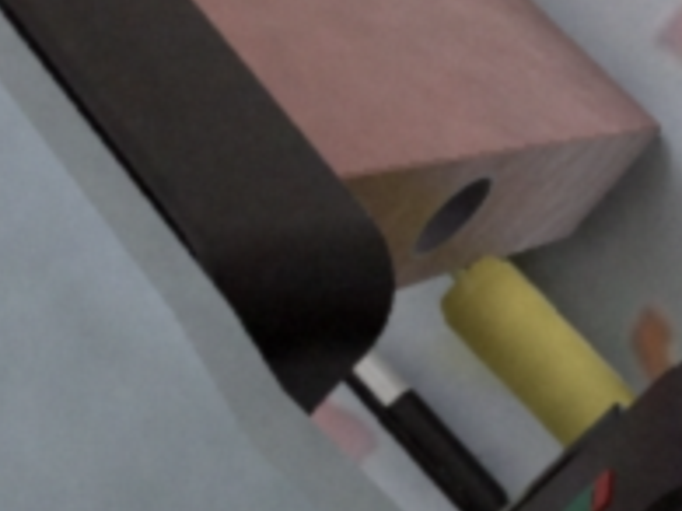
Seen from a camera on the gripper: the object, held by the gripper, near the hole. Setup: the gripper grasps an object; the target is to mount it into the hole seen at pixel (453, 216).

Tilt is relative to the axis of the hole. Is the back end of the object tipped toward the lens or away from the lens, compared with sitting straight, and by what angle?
Away from the lens, 4.6°

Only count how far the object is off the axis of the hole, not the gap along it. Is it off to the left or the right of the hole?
left

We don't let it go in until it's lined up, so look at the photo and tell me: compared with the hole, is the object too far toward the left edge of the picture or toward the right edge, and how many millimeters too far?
Toward the left edge, 5 mm

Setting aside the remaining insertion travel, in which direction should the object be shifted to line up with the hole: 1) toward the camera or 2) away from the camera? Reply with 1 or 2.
1

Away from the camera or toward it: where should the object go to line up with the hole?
Toward it

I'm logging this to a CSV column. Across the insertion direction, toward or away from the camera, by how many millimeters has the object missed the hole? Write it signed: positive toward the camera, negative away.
-11
